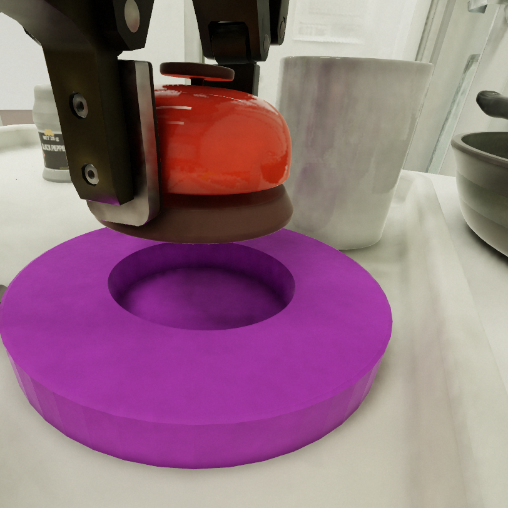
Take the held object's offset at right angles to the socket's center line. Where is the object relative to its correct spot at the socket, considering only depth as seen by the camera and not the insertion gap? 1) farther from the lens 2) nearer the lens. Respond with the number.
1
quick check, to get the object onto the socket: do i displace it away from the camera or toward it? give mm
toward the camera, 5.1 mm
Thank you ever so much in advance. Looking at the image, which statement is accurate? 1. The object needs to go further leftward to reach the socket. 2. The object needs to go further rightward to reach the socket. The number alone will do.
2
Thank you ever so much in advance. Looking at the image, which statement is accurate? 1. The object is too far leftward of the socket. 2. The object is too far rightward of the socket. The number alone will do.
1
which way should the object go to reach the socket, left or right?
right
